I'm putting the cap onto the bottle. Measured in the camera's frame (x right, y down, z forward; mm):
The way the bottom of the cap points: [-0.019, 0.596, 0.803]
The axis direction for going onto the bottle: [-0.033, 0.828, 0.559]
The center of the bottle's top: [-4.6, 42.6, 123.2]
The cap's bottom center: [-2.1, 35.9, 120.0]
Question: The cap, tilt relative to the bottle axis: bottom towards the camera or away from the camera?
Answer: away
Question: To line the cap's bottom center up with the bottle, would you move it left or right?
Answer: left
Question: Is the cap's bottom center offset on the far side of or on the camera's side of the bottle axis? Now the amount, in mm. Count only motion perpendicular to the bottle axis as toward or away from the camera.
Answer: far side, 1.0 mm
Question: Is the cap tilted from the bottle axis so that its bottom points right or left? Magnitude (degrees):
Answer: right, 1 degree
